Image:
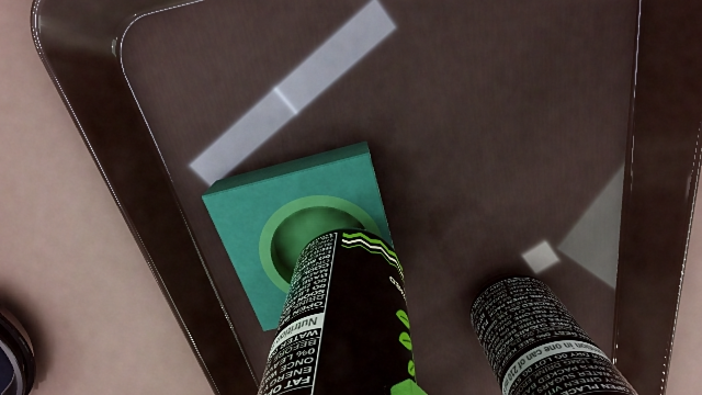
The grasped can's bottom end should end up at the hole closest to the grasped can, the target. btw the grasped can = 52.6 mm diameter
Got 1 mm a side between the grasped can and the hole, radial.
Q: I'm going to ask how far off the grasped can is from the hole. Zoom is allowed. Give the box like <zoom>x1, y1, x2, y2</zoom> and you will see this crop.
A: <zoom>180, 115, 460, 395</zoom>
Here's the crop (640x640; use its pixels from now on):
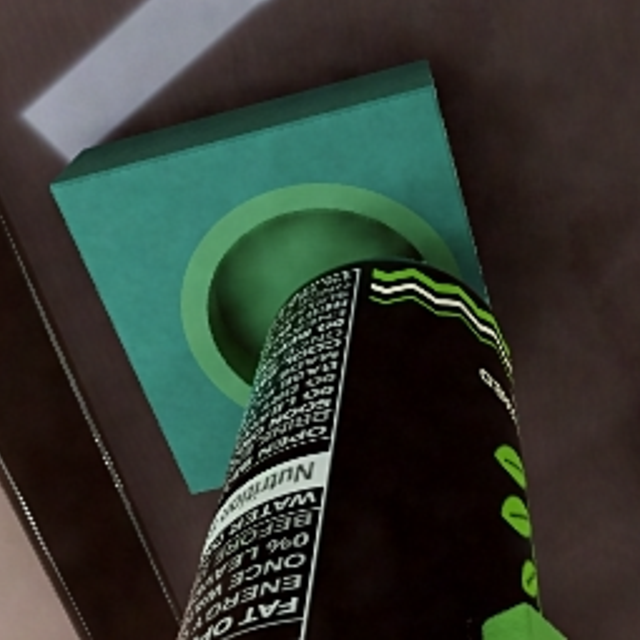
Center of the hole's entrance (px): (324, 314)
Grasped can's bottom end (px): (389, 336)
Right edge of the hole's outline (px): (441, 319)
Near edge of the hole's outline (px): (327, 208)
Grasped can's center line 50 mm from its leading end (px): (374, 512)
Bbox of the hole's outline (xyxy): [207, 208, 441, 410]
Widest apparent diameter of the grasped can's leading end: 192 px
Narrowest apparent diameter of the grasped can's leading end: 156 px
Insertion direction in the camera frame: [-0.01, -0.39, 0.92]
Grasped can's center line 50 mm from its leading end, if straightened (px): (392, 497)
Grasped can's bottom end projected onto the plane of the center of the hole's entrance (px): (388, 316)
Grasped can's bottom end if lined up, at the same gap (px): (322, 334)

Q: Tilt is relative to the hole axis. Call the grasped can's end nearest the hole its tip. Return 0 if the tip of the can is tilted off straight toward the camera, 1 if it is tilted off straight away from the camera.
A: 0

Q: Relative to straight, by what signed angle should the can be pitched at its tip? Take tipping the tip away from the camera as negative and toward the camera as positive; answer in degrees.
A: -4°

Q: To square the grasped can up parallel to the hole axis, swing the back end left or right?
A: Right

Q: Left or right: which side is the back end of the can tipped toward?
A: Left
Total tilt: 5°
